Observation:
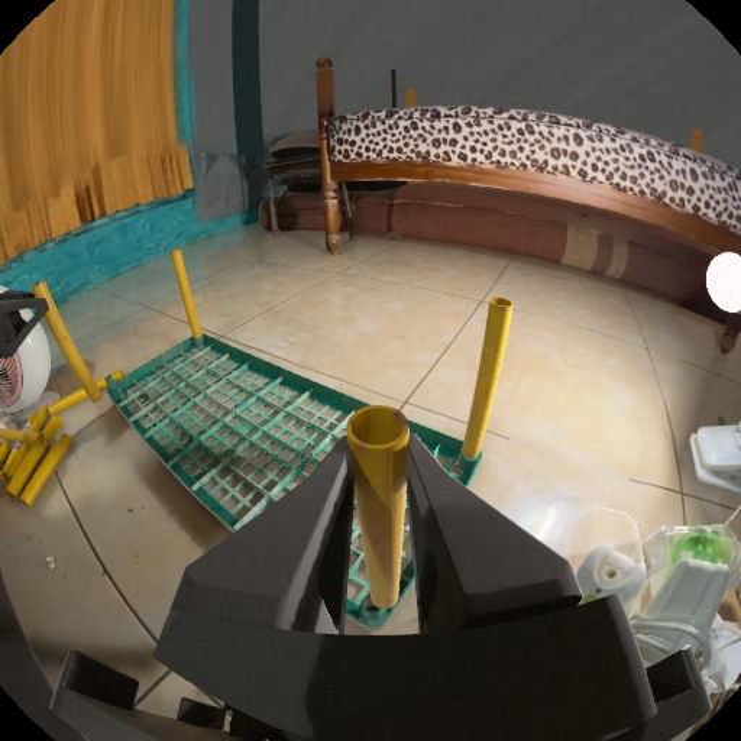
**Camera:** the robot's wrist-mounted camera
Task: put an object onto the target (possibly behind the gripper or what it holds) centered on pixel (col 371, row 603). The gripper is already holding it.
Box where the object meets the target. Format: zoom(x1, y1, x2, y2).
zoom(290, 520, 440, 670)
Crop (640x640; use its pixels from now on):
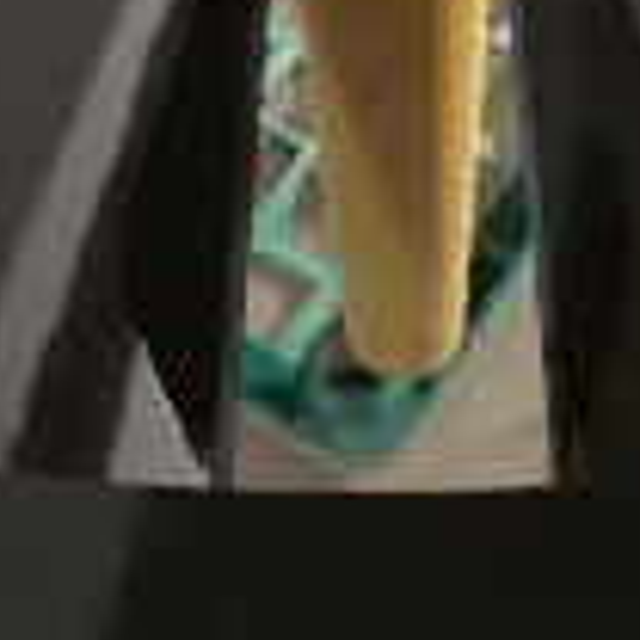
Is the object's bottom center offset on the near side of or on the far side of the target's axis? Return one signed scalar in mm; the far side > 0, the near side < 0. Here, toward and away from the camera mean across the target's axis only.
4
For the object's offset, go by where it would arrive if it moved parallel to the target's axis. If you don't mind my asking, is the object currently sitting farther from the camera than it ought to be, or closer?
farther
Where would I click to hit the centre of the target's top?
[350, 358]
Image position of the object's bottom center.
[404, 328]
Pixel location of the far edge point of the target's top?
[349, 317]
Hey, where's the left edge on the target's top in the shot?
[305, 359]
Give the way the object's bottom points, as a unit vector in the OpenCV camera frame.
[0.04, 0.82, 0.57]
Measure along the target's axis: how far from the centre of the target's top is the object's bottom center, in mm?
Hard to tell at this size: probably 0 to 25 mm. A closer look would settle it.
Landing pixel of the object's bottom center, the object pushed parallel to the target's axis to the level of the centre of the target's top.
[404, 336]
